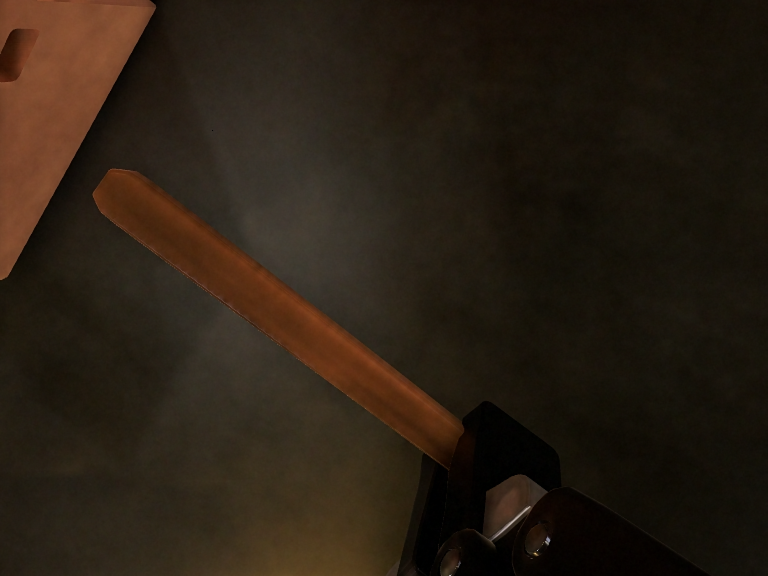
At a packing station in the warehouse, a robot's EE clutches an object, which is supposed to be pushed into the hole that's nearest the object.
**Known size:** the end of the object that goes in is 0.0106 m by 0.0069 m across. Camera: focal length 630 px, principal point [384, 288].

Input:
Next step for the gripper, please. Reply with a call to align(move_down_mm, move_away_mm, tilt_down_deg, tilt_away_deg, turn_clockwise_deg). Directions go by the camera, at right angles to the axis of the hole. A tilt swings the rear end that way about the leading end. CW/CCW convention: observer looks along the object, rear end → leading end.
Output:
align(-8.2, -6.4, 0, 0, -15)
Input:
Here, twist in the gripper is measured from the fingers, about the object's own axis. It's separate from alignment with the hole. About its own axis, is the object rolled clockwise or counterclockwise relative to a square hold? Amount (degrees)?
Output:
21° clockwise
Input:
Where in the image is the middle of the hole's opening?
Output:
[14, 56]
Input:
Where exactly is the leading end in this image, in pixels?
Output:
[105, 181]
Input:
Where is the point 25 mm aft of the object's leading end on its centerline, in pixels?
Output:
[210, 260]
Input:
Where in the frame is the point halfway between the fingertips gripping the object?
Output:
[485, 451]
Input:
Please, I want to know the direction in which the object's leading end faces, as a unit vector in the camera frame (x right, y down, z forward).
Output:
[-0.78, -0.61, -0.13]
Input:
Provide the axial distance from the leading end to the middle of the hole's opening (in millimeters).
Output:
24
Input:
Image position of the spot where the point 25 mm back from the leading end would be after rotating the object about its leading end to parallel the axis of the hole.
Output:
[209, 260]
